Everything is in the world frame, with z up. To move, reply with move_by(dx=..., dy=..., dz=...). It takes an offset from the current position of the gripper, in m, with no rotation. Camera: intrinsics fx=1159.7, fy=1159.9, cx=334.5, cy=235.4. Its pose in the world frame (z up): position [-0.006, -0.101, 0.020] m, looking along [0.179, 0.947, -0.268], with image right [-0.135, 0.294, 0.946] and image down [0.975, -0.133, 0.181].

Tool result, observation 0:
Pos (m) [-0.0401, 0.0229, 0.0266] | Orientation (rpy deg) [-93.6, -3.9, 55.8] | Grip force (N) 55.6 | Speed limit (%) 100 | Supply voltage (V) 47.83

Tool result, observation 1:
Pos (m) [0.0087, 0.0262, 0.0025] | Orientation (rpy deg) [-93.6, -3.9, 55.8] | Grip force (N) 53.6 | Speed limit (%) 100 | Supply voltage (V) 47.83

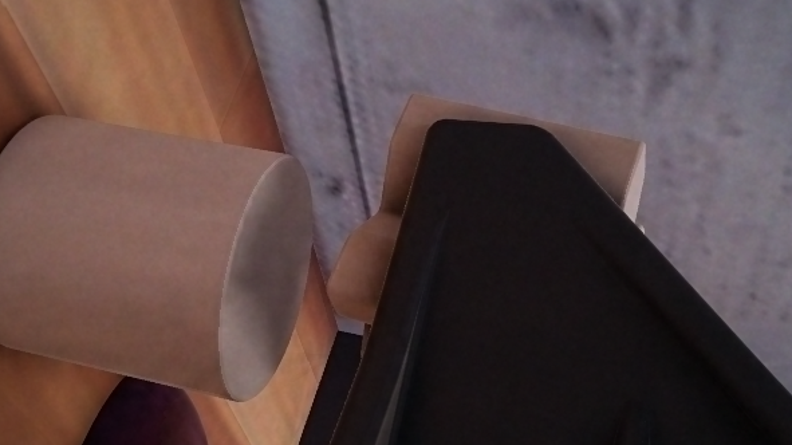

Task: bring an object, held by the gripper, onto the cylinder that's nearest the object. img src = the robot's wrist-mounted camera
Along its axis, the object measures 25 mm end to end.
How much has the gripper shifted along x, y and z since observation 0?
[0.0488, 0.0033, -0.0241]

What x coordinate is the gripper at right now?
0.0087 m

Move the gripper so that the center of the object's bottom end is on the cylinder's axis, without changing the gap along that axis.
move_by(dx=0.0063, dy=-0.0032, dz=0.0000)
